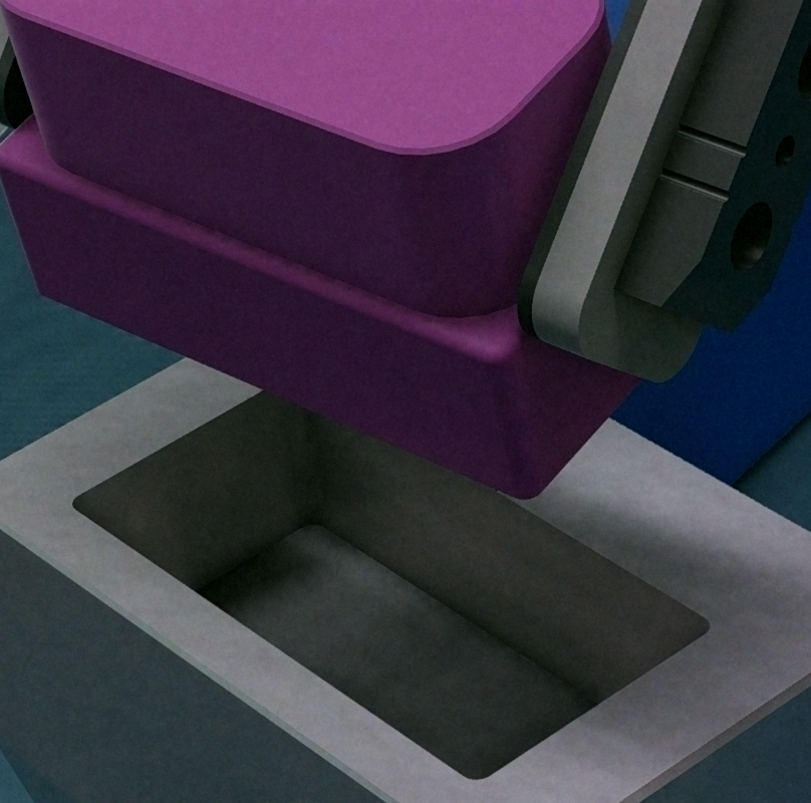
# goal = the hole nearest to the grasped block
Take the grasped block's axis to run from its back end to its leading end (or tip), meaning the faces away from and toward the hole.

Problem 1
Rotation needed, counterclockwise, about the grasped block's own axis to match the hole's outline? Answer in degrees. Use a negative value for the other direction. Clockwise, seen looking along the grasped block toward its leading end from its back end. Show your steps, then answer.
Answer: Across its leading end, its midline runs from (268, 395) to (460, 196)
Matched to the hole, that would run from (249, 384) to (480, 205)
So it's rolled about 10° counterclockwise
=> -10
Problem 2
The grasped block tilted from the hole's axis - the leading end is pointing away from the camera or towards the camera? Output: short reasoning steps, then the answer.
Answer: If it were straight, the grasped block would be seen about 56° from end-on
It's seen about 48° from end-on
Its back end leans 56 - 48 = 8° towards the camera, so its leading end points away from the camera
=> Away
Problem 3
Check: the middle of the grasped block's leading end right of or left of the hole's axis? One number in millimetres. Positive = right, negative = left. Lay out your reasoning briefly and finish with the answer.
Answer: Leading end at (366, 293), hole at (379, 562)
Gap along the axis ≈ 32.4 mm
Pushed straight in, it lands at (390, 553)
Its miss has a component of 11.3 px right
Scale that way ≈ 9.75 px/mm
Offset = 11.3 / 9.75 = 1.2 mm
=> +1.2
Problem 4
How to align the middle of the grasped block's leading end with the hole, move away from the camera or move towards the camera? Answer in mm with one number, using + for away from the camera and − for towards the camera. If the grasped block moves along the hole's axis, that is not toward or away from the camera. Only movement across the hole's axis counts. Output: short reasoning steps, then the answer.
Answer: Leading end at (366, 293), hole at (379, 562)
Gap along the axis ≈ 32.4 mm
Pushed straight in, it lands at (390, 553)
Its miss has a component of 7.1 px away from the camera
Scale that way ≈ 6.04 px/mm
Offset = 7.1 / 6.04 = 1.2 mm
=> -1.2
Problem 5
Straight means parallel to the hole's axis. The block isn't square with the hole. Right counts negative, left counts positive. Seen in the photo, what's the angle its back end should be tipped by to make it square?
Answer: -7°
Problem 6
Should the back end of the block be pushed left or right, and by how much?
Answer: Right, 7°
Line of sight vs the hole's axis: 52°
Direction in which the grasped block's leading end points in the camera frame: [0.21, 0.70, 0.68]
